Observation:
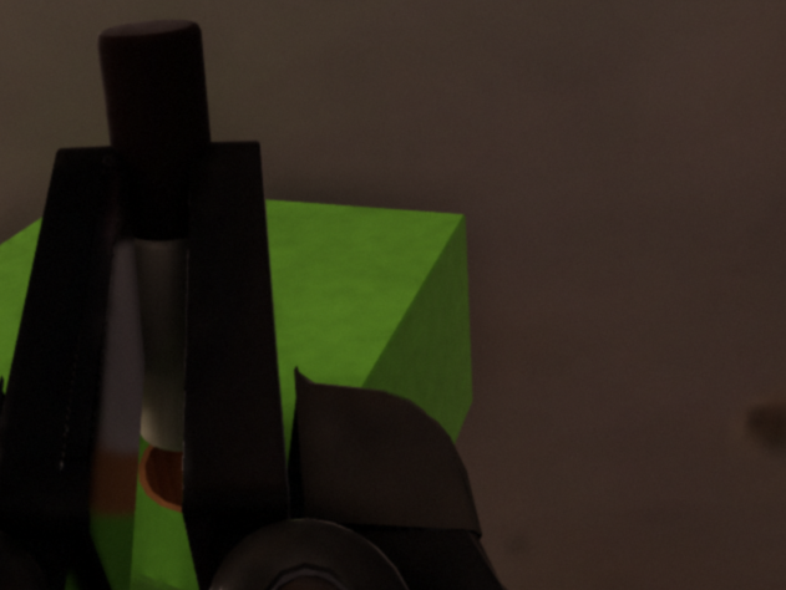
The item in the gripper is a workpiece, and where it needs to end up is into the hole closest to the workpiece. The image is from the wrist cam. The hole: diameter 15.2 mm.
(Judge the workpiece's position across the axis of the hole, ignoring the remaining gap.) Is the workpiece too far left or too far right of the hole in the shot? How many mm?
Left, 2.3 mm
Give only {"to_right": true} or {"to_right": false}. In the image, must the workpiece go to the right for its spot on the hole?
{"to_right": true}
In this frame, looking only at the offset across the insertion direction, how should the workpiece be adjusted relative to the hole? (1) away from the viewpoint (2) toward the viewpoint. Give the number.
1
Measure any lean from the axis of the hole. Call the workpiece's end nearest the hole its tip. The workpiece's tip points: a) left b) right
a
